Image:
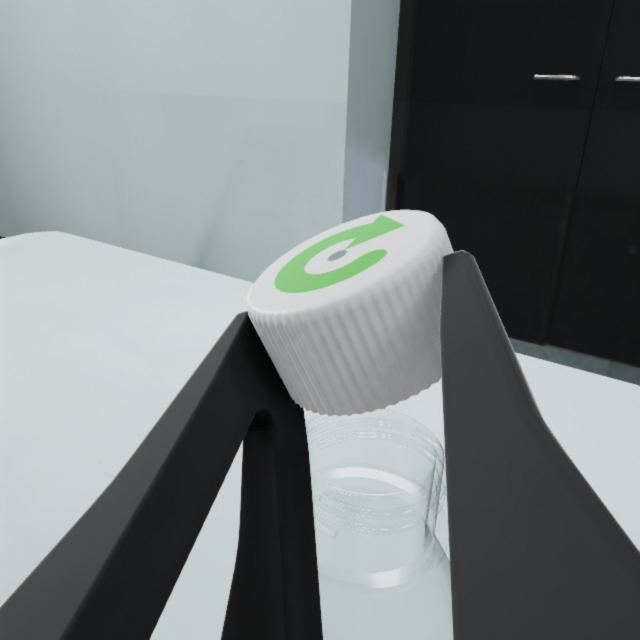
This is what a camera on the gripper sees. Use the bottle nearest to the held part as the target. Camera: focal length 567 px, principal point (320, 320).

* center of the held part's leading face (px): (378, 348)
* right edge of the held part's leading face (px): (477, 319)
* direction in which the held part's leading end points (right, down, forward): [0.40, 0.82, 0.41]
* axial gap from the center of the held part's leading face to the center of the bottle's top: 21 mm
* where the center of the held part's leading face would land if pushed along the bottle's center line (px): (370, 456)

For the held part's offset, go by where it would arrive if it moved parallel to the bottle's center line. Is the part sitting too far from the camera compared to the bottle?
No

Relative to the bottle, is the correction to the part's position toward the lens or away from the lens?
Away from the lens

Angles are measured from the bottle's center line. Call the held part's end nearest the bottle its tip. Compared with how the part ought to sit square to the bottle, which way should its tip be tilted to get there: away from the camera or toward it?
Toward it

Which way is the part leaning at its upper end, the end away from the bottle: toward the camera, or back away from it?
Toward the camera

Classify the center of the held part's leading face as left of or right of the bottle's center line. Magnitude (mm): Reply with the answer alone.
1 mm right

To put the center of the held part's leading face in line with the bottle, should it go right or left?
left

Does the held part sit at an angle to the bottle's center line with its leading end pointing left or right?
right

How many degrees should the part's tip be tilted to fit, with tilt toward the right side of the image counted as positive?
-24°
